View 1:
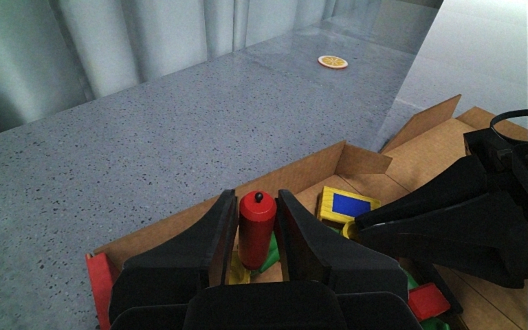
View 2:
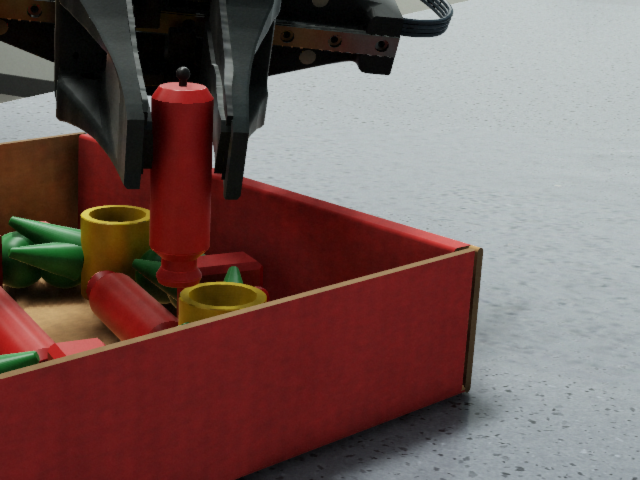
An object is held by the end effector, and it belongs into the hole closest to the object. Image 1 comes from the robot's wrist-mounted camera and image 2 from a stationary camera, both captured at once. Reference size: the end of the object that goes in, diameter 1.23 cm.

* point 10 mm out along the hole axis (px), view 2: [224, 260]
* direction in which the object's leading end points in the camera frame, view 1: [-0.08, 0.73, 0.68]
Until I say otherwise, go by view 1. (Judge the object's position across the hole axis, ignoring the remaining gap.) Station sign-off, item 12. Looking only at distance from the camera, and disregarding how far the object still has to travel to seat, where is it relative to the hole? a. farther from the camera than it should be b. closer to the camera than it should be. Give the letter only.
a
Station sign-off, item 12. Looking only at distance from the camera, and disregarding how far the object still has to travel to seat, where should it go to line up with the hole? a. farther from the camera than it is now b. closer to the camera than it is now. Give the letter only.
b
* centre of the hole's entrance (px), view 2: [223, 295]
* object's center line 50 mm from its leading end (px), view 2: [182, 97]
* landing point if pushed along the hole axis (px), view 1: [251, 265]
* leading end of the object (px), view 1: [252, 261]
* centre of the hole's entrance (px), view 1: [229, 270]
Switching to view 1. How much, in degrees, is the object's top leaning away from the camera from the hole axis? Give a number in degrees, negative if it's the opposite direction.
0
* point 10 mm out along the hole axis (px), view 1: [229, 261]
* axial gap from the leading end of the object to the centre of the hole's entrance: 5.1 mm
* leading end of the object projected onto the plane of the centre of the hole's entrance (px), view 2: [178, 299]
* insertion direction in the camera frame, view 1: [-0.09, 0.73, 0.68]
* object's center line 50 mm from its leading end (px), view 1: [258, 205]
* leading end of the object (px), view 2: [178, 281]
